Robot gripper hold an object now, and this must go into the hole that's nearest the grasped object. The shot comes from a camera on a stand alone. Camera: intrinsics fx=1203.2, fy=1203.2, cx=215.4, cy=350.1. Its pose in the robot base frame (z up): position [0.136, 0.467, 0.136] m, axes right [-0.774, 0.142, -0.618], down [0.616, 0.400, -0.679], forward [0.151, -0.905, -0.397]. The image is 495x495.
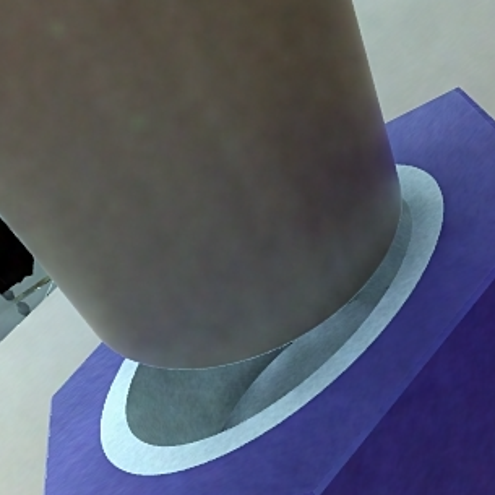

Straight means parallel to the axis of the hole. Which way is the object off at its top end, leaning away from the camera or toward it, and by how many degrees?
Toward the camera, 18°
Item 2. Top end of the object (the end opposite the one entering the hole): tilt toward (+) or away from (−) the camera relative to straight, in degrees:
18°
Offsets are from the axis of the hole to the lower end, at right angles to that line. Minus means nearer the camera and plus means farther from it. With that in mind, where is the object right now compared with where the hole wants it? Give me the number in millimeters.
+2.6 mm
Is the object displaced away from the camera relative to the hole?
Yes
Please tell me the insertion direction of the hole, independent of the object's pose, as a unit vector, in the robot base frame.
[0.00, 0.00, -1.00]
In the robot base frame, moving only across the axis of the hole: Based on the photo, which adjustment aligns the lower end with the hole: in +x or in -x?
+x
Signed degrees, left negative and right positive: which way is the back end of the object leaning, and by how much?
+11°
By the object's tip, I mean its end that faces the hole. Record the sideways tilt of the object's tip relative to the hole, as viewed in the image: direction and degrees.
Left, 11°
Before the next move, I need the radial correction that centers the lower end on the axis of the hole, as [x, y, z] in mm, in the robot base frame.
[4.9, 3.1, 0.0]
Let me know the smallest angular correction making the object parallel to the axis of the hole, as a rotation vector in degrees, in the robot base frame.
[16, 13, 0]
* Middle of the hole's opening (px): (261, 310)
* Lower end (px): (240, 246)
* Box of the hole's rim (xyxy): [125, 187, 412, 446]
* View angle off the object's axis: 53°
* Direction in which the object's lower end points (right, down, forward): [0.37, 0.66, 0.66]
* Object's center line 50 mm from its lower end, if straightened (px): (72, 49)
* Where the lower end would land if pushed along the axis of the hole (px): (277, 289)
